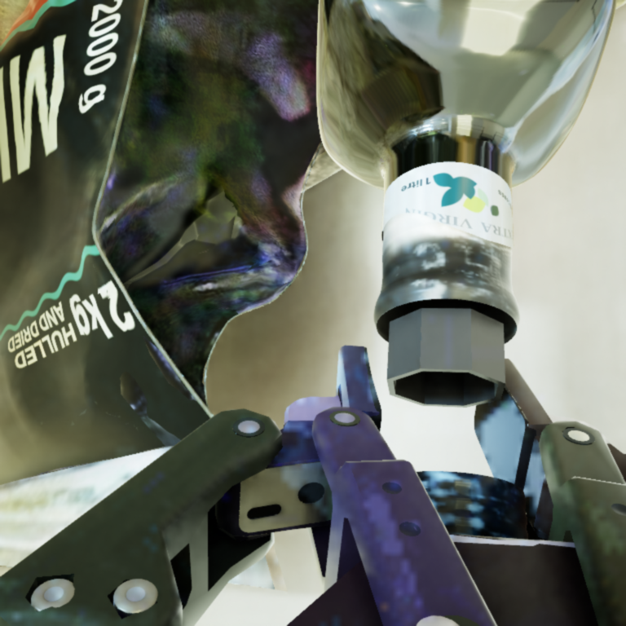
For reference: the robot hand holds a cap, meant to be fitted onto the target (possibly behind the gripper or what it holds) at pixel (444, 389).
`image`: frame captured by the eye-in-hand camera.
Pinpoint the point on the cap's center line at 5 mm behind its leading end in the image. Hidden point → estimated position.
[444, 516]
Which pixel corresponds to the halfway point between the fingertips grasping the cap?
[421, 385]
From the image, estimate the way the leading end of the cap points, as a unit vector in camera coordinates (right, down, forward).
[0.09, -0.87, 0.48]
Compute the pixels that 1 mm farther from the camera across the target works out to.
1.5
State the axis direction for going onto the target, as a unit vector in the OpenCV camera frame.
[0.10, -0.90, 0.42]
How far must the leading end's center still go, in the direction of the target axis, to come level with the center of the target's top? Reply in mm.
22 mm
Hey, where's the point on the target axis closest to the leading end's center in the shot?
[443, 491]
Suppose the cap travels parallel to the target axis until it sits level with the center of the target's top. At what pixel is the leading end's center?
[445, 390]
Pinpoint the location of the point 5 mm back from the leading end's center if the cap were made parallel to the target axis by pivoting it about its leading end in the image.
[444, 516]
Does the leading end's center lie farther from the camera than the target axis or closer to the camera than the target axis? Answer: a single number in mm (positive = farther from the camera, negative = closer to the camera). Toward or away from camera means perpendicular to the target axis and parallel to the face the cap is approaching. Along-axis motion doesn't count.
1
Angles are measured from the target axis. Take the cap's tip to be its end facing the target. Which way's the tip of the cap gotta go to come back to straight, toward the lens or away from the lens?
Toward
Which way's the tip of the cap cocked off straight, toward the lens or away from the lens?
Away
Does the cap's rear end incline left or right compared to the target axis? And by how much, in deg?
right, 1°
